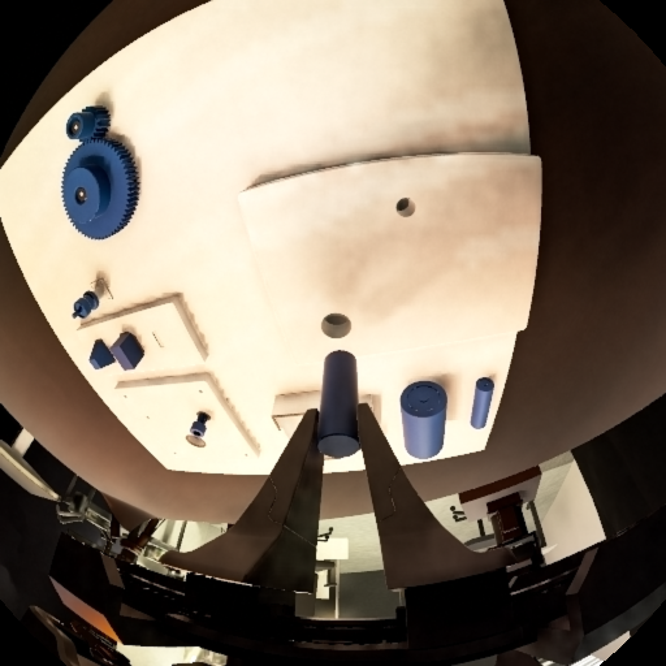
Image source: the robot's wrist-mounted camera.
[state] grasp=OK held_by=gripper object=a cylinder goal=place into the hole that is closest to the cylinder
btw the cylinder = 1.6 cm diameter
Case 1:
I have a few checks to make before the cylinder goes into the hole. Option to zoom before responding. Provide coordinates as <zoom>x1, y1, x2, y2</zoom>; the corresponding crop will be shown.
<zoom>200, 260, 440, 500</zoom>
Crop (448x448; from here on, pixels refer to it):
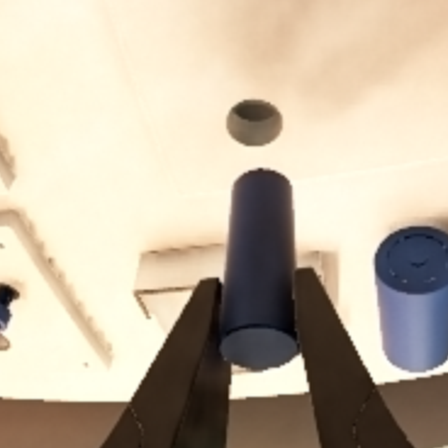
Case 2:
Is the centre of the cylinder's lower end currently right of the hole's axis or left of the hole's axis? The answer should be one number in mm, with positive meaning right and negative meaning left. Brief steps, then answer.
Leading end at (262, 191), hole at (254, 123)
Gap along the axis ≈ 26.2 mm
Pushed straight in, it lands at (262, 133)
Its miss has a component of 8.3 px right
Scale that way ≈ 3.39 px/mm
Offset = 8.3 / 3.39 = 2.4 mm
Answer: 2.4
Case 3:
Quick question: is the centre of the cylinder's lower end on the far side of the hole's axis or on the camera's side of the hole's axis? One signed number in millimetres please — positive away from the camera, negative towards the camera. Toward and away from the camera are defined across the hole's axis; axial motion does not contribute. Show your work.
Leading end at (262, 191), hole at (254, 123)
Gap along the axis ≈ 26.2 mm
Pushed straight in, it lands at (262, 133)
Its miss has a component of 9.7 px away from the camera
Scale that way ≈ 2.78 px/mm
Offset = 9.7 / 2.78 = 3.5 mm
Answer: 3.5
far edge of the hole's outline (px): (254, 146)
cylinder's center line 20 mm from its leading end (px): (261, 246)
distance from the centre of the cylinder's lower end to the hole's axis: 4.3 mm
